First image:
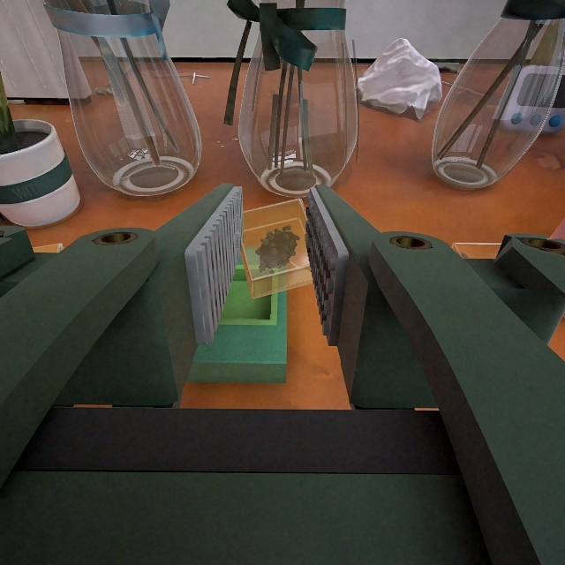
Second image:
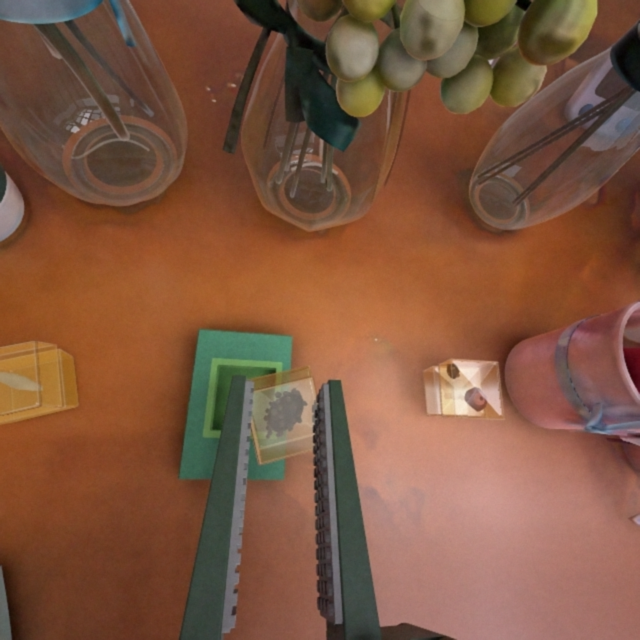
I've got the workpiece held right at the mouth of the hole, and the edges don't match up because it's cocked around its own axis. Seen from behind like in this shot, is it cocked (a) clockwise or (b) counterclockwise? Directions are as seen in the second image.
b

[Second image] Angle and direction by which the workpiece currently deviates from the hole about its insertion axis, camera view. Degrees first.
16.8° counterclockwise

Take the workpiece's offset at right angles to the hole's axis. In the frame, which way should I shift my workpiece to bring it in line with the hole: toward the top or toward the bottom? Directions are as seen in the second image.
top

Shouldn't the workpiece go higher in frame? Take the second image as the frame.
Yes

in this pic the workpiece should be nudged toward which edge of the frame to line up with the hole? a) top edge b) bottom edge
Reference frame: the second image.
a

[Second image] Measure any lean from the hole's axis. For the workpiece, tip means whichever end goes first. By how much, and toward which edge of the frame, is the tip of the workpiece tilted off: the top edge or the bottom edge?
20.1° toward the top edge

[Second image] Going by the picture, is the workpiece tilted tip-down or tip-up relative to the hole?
tip-up

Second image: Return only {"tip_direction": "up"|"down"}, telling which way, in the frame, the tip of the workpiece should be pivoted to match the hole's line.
{"tip_direction": "down"}

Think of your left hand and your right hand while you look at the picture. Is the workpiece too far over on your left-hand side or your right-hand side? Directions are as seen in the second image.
It's too far over on the right-hand side.

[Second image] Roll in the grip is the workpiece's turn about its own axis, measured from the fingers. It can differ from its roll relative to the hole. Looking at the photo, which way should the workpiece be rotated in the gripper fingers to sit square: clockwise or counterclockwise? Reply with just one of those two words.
clockwise
